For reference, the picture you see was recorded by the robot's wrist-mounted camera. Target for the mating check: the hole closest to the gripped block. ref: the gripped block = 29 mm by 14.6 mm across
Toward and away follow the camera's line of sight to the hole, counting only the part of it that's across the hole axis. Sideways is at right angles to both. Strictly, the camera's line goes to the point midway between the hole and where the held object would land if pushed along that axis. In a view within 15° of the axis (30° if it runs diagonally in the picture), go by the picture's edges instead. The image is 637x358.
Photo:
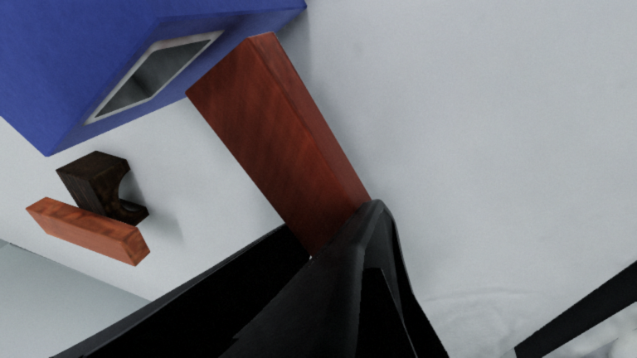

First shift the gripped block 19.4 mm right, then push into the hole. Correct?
Not yet. That move goes the wrong way. Shift the gripped block 19.4 mm left. Then guide it straight in.
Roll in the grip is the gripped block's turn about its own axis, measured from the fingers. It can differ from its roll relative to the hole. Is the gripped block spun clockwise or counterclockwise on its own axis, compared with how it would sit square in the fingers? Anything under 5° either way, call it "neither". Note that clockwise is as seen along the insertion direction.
neither
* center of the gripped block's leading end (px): (226, 62)
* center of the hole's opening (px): (152, 79)
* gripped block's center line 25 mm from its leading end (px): (276, 134)
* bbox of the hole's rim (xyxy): [93, 38, 212, 118]
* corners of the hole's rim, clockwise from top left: (153, 50), (212, 38), (150, 96), (93, 118)
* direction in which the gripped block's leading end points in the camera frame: [-0.51, -0.78, -0.36]
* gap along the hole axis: 5.7 mm
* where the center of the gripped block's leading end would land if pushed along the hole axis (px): (213, 42)
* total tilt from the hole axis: 0°
